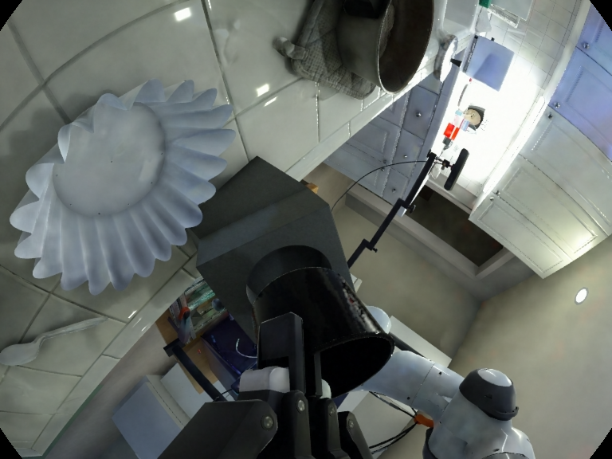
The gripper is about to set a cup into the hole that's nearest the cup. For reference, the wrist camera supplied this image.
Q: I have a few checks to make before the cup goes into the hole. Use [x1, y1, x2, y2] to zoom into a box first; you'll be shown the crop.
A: [140, 130, 410, 400]
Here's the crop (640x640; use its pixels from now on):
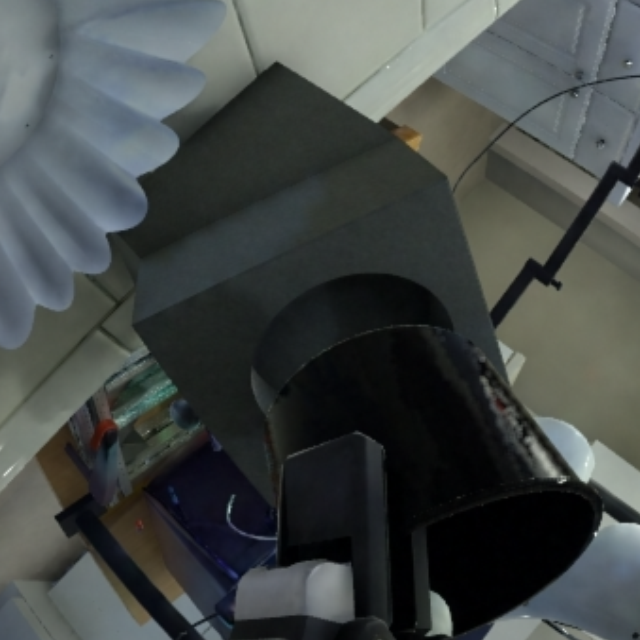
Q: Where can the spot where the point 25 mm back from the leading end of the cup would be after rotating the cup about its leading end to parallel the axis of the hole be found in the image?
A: (407, 472)
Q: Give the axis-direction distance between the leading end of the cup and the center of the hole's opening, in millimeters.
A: 33.7
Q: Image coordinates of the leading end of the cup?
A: (379, 413)
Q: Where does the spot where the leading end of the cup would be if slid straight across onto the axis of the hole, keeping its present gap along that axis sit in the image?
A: (386, 430)
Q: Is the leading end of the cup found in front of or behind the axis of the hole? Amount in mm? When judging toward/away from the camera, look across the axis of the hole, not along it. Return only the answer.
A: 7.9 mm in front
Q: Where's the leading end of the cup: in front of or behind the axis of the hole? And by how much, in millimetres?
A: 7.9 mm in front
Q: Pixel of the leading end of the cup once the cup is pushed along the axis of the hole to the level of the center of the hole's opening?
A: (350, 350)
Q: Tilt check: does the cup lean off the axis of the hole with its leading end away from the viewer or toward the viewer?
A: toward
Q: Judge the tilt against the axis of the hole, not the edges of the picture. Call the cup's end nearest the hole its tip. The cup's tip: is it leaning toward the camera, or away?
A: toward
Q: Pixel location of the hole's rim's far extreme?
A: (387, 433)
